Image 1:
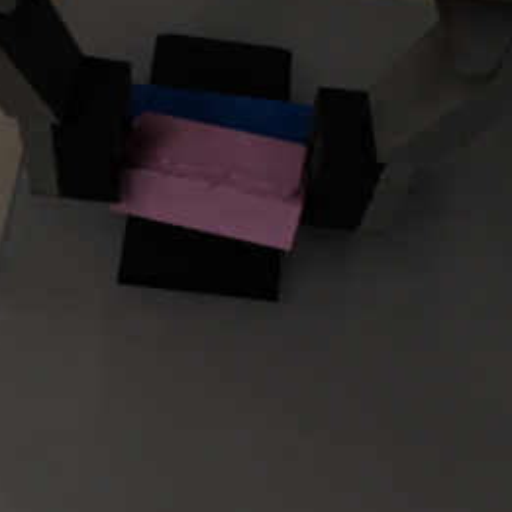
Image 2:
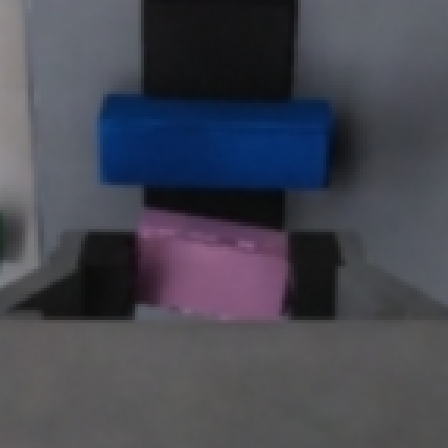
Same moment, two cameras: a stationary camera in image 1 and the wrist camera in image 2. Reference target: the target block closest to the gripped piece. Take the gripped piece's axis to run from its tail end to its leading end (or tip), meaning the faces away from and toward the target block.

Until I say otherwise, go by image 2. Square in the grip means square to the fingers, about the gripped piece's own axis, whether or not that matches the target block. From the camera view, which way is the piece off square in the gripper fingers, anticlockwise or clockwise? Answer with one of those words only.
clockwise
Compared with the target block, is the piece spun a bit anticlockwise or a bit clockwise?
clockwise
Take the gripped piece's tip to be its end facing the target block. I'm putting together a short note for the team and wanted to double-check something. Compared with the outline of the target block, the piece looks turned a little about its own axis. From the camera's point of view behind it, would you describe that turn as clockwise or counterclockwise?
Clockwise
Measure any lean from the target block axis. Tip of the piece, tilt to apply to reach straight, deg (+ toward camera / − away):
20°
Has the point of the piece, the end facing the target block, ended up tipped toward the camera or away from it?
Away from it
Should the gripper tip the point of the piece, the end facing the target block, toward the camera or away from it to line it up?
Toward the camera
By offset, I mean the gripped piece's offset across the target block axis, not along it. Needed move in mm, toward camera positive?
21.4 mm
